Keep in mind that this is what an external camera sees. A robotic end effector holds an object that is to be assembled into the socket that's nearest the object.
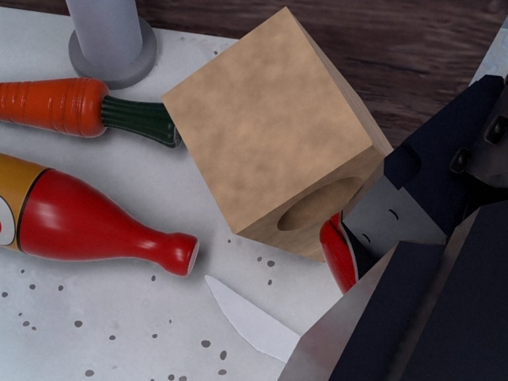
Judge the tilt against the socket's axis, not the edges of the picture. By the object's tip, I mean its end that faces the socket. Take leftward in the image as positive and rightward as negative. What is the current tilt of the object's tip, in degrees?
10.6°

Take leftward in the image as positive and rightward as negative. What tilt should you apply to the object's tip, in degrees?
-10.6°

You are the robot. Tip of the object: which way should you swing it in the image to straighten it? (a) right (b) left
a
